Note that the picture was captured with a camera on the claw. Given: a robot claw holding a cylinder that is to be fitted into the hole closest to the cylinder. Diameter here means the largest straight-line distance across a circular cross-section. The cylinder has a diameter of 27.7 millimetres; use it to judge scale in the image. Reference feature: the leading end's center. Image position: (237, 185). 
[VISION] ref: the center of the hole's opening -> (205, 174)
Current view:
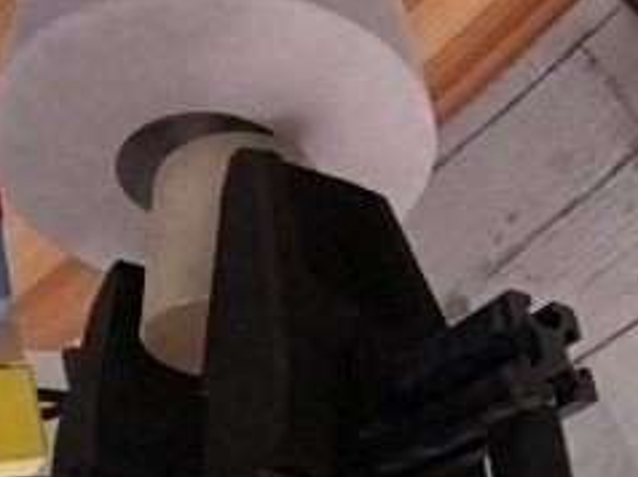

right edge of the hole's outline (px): (296, 175)
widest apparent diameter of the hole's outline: 181 px
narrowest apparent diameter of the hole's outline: 114 px
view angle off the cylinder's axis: 51°
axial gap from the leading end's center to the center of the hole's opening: 0.6 mm
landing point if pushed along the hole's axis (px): (237, 182)
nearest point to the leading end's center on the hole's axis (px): (205, 177)
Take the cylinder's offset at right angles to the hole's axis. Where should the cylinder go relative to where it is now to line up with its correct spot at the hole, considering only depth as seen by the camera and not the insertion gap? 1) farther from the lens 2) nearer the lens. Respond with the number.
2
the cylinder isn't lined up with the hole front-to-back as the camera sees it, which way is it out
back, away from the camera
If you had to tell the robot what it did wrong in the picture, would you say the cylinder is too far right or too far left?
I'd say it's too far right.
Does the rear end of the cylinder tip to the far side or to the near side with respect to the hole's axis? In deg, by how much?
0°
